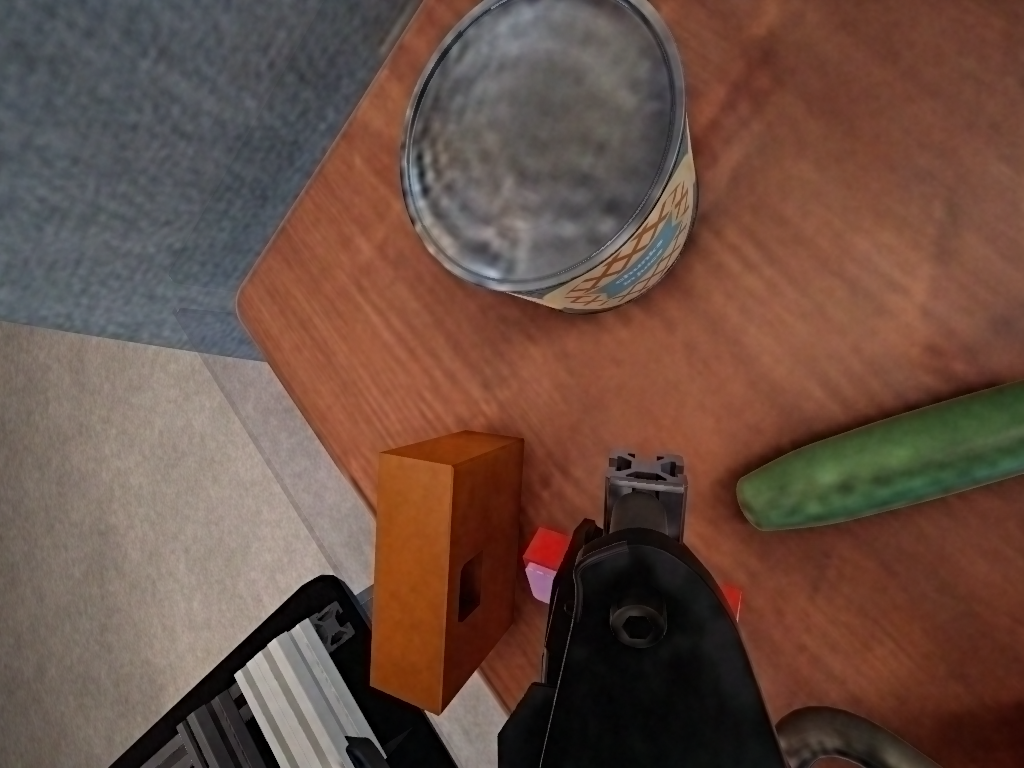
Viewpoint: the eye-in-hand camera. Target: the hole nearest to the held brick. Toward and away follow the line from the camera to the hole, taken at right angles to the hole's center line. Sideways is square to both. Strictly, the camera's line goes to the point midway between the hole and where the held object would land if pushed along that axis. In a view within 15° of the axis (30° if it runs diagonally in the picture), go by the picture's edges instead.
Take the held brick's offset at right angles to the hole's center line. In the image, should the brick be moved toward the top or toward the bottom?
Bottom
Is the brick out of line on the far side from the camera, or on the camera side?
On the camera side, 8.0 mm.
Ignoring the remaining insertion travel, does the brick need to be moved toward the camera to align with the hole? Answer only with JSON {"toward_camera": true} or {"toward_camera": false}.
{"toward_camera": false}
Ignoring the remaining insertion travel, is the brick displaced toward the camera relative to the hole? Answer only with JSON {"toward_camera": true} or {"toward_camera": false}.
{"toward_camera": true}
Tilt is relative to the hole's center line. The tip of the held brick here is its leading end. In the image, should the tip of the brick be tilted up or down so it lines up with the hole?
down
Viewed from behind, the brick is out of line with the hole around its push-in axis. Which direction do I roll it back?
Clockwise
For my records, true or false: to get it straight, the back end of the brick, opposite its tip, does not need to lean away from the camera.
False
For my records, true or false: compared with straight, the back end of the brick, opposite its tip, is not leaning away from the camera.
True
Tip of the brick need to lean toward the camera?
Yes
